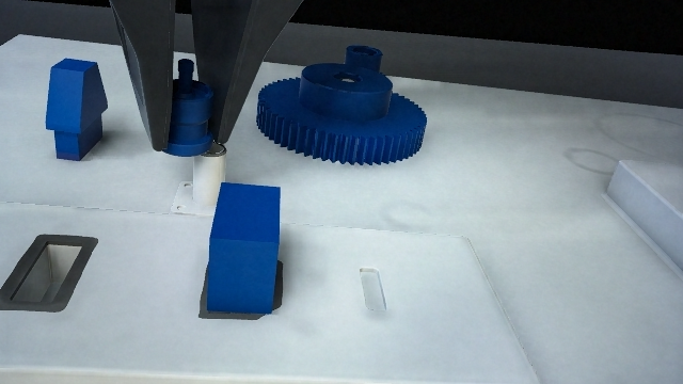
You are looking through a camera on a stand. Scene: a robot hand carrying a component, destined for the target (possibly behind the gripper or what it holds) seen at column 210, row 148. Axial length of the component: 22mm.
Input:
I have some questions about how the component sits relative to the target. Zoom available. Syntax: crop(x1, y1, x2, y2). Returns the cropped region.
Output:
crop(130, 50, 270, 190)
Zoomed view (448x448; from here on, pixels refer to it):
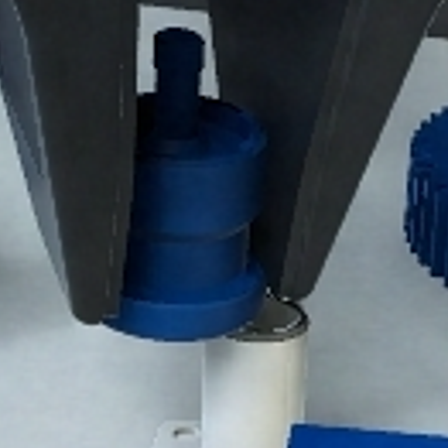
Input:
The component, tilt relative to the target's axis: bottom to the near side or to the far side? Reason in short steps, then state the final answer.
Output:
If it were straight, the component would be seen about 66° from end-on
It's seen about 62° from end-on
Its rear end leans 66 - 62 = 4° to the near side, so its bottom points to the far side
Final answer: far side
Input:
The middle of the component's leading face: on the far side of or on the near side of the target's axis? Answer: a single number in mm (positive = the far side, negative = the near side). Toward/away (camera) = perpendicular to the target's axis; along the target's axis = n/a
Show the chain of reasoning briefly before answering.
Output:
Bottom at (172, 299), target at (257, 314)
Gap along the axis ≈ 1.1 mm
Pushed straight on, it lands at (172, 311)
Its miss has a component of 0.8 px to the near side
Scale that way ≈ 5.22 px/mm
Offset = 0.8 / 5.22 = 0.2 mm
Final answer: -0.2
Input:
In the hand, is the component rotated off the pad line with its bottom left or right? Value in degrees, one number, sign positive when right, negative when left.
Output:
0
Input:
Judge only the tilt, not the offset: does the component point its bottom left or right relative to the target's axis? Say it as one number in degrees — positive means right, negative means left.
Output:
-1
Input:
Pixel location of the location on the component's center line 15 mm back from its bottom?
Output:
(176, 124)
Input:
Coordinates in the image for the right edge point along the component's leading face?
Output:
(266, 304)
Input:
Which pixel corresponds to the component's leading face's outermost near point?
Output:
(169, 344)
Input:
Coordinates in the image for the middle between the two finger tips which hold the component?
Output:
(165, 262)
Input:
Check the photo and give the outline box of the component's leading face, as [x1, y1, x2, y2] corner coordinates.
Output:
[75, 256, 266, 344]
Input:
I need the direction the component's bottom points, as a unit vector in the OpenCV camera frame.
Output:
[-0.16, 0.84, 0.52]
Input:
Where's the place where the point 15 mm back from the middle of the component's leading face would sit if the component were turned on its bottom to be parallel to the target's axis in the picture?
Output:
(174, 119)
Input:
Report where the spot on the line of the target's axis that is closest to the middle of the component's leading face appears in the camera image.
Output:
(257, 302)
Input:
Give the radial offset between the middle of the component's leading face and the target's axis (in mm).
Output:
6.7
